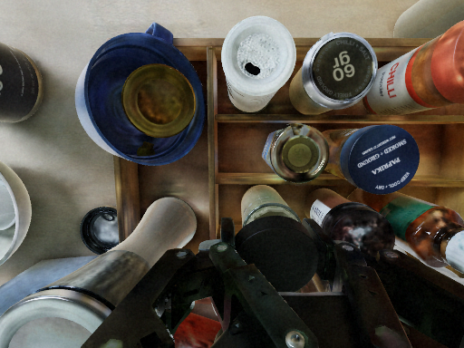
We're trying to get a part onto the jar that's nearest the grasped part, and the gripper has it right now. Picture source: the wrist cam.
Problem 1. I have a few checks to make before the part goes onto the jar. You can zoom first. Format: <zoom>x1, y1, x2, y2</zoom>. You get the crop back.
<zoom>180, 178, 350, 348</zoom>
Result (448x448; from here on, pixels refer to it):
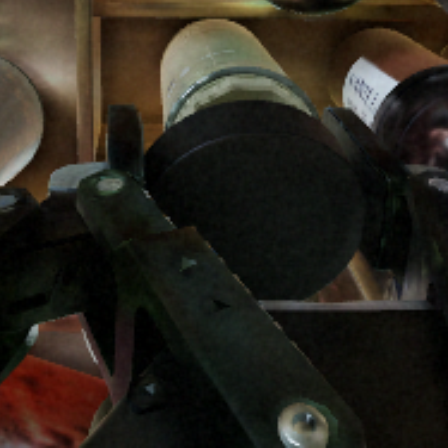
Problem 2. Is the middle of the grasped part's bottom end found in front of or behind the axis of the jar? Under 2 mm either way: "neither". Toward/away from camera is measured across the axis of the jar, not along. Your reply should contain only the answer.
in front
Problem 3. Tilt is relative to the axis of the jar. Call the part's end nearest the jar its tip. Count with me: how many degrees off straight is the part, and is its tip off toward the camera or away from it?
15.2 degrees, toward the camera.
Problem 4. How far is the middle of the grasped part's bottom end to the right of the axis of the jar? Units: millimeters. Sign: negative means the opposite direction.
-5
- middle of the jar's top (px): (248, 157)
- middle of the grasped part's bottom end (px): (240, 193)
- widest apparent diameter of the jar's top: 153 px
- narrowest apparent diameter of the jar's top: 143 px
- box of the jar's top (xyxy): [172, 84, 324, 228]
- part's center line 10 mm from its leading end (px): (250, 224)
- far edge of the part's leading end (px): (269, 271)
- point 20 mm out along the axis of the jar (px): (259, 187)
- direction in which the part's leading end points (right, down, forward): [-0.06, -0.37, 0.93]
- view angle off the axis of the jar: 23.2°
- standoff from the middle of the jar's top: 38 mm
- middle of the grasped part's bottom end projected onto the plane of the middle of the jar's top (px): (222, 135)
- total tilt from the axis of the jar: 15.2°
